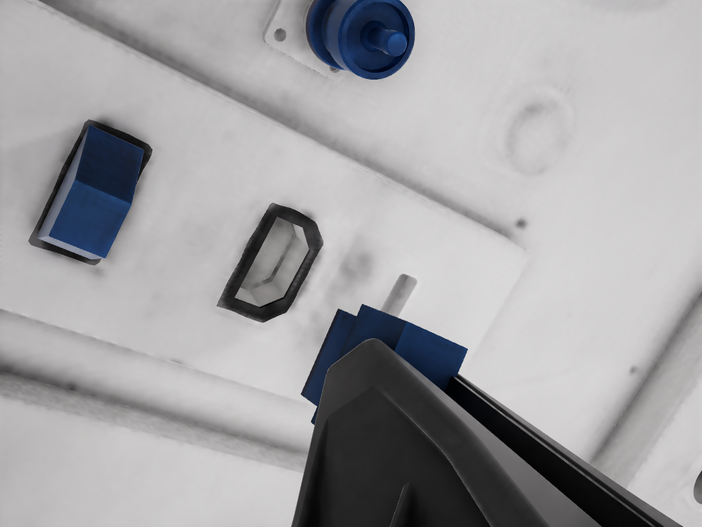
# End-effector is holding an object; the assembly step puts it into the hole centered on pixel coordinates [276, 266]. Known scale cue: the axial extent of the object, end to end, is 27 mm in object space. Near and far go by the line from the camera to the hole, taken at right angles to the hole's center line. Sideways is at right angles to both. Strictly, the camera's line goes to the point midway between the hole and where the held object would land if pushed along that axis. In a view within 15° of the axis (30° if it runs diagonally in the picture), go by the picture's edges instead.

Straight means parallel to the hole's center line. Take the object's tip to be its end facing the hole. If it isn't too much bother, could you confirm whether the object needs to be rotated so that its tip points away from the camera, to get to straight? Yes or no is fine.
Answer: No
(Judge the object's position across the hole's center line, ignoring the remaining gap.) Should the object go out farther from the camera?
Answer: No
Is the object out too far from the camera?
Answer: Yes
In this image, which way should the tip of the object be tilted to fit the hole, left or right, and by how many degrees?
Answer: Right, 11 degrees
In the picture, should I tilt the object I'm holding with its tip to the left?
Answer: No
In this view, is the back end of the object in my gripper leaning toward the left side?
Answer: No
